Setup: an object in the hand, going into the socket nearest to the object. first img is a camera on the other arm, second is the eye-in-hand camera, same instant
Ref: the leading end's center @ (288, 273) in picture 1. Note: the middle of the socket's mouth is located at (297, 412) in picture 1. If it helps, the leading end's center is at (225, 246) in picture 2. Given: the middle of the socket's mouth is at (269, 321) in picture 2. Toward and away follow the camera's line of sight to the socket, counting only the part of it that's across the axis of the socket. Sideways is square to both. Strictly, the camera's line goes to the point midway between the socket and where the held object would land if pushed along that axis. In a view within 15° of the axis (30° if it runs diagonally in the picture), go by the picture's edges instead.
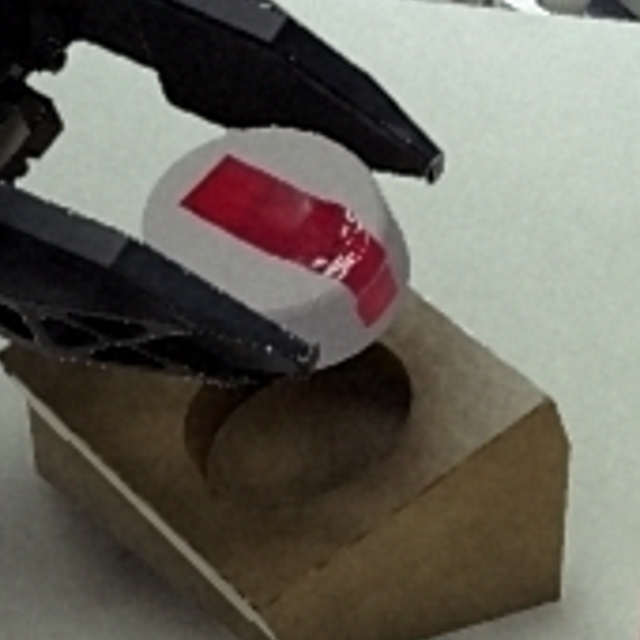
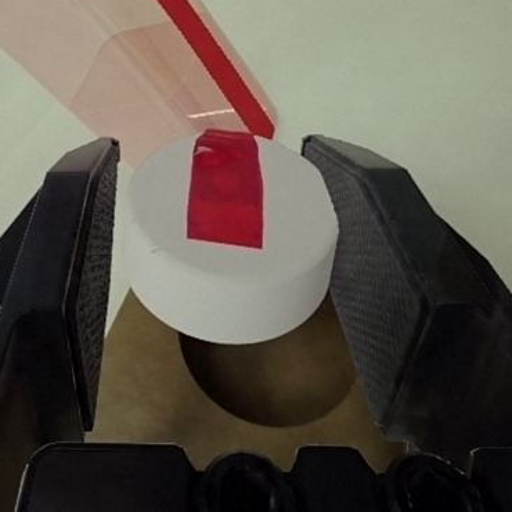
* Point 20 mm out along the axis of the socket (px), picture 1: (252, 334)
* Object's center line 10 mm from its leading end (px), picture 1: (271, 236)
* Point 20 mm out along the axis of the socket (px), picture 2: (274, 282)
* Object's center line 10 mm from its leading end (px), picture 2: (229, 210)
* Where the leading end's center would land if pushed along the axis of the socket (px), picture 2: (226, 304)
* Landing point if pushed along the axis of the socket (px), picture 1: (345, 382)
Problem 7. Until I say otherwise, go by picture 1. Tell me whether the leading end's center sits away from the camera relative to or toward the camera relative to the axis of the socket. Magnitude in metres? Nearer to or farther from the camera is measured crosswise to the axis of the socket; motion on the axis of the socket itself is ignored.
0.0021 m away
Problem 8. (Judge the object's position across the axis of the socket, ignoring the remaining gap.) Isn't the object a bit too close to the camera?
No
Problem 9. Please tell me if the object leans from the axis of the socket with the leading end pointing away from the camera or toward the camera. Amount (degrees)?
12° away
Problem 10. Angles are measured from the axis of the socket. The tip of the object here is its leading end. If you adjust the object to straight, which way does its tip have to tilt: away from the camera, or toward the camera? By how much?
Toward the camera, 12 degrees
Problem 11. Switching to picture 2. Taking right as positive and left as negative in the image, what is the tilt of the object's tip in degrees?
-4°
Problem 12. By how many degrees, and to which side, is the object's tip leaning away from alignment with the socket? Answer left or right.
4 degrees, left
